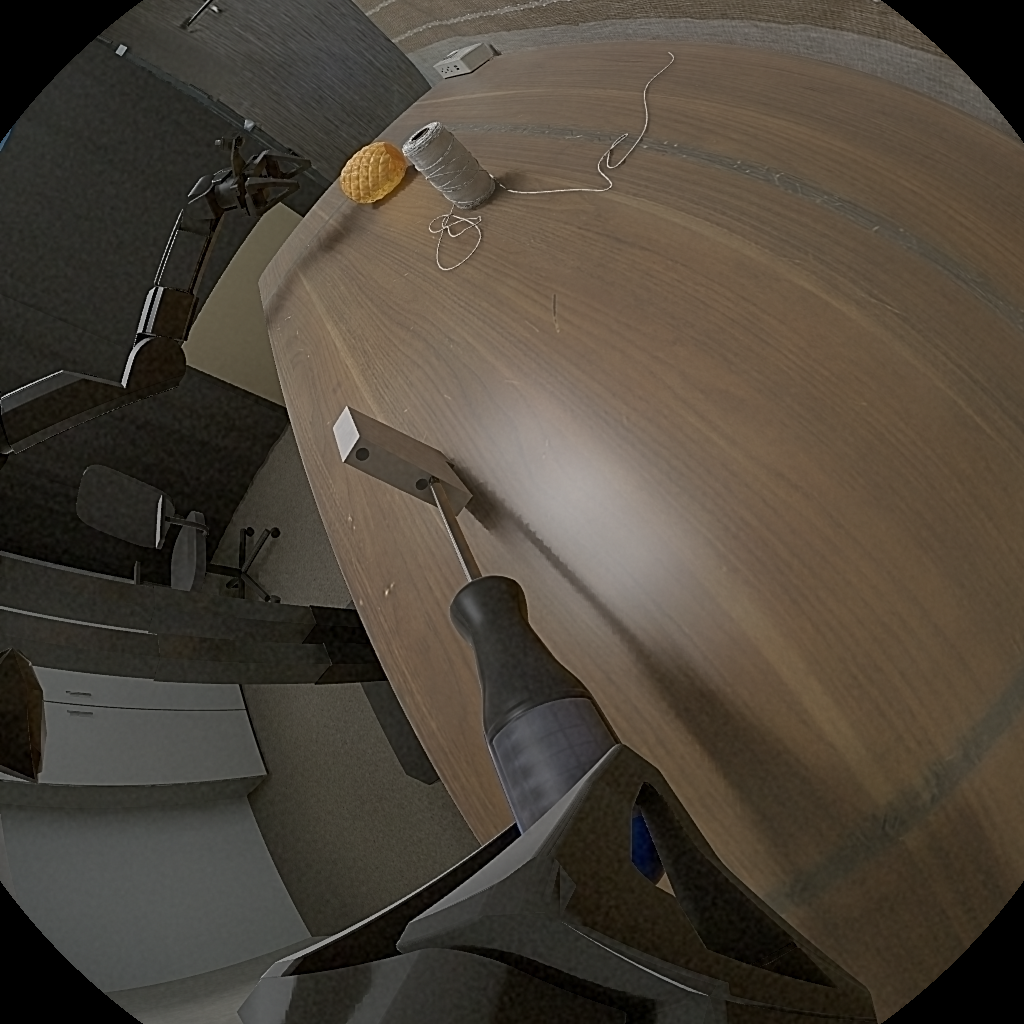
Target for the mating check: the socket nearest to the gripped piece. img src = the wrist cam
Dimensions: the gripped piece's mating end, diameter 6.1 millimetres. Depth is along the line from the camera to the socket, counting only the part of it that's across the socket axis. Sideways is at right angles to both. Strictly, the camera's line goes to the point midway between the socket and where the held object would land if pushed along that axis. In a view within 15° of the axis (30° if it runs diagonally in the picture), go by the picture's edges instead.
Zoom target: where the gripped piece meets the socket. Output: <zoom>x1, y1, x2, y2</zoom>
<zoom>370, 420, 470, 520</zoom>
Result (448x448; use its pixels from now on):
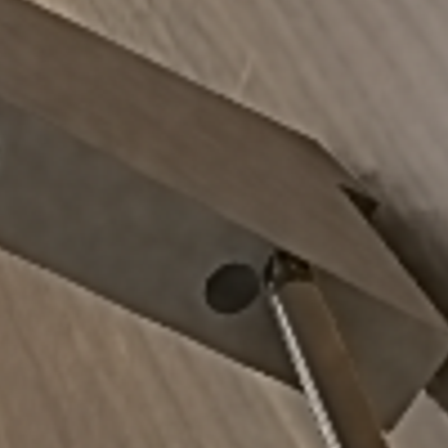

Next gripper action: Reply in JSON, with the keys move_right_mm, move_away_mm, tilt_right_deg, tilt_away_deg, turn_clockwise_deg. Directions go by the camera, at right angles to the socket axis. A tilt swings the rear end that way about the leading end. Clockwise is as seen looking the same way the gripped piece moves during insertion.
{"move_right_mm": -7.2, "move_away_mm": 0.9, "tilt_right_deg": 6, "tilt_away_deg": 6, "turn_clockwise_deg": 0}

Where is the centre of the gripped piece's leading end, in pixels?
(277, 253)

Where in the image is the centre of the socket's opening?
(232, 288)

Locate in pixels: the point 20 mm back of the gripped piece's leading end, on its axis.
(306, 326)

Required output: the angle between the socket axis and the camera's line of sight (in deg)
33.2

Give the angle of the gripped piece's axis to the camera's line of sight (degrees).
27.5

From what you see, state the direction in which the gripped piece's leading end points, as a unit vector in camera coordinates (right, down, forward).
[-0.33, -0.50, 0.80]

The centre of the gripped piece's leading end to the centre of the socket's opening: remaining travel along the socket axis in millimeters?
0 mm

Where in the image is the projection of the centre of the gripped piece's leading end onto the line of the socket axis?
(233, 289)

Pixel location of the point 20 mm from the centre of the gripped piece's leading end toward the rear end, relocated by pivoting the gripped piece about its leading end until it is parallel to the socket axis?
(329, 329)

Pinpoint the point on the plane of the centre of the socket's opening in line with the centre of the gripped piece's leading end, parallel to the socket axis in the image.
(276, 251)
